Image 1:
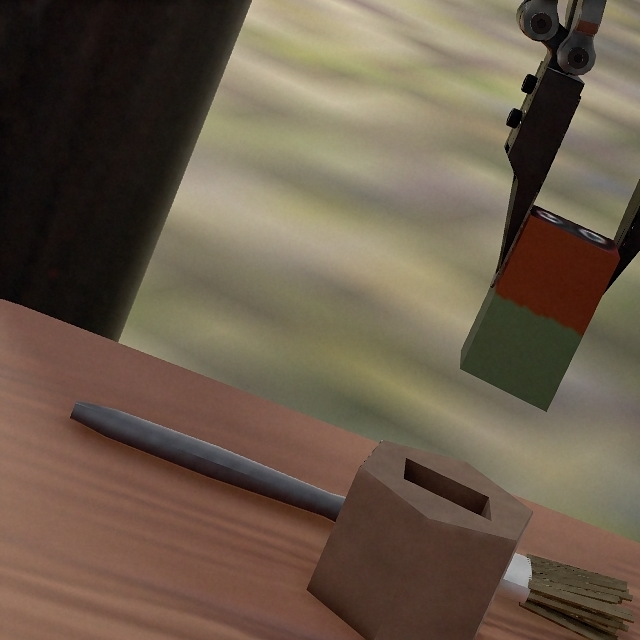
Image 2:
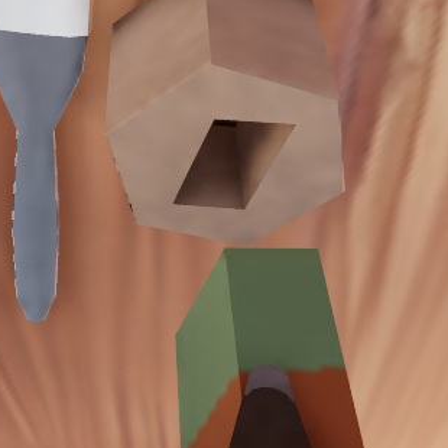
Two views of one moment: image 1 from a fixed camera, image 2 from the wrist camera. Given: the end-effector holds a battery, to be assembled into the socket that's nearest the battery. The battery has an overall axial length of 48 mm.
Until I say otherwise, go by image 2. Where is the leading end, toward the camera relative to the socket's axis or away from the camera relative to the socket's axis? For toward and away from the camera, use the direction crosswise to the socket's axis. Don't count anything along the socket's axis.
Toward

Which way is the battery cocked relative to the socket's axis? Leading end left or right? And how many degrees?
Left, 1 degree

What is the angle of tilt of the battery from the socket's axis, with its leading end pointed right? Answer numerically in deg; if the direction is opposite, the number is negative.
-1
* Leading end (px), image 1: (503, 380)
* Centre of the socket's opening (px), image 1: (448, 489)
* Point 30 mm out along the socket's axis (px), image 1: (489, 396)
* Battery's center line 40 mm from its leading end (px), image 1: (562, 253)
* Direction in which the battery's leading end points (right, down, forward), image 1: [-0.38, 0.87, 0.32]
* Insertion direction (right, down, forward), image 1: [-0.37, 0.88, 0.30]
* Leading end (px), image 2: (243, 293)
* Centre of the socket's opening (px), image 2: (232, 165)
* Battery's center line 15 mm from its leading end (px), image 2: (252, 365)
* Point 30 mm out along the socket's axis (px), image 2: (243, 276)
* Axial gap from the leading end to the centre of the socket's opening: 35.3 mm
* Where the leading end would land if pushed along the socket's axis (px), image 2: (230, 159)
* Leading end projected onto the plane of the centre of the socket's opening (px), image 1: (454, 490)
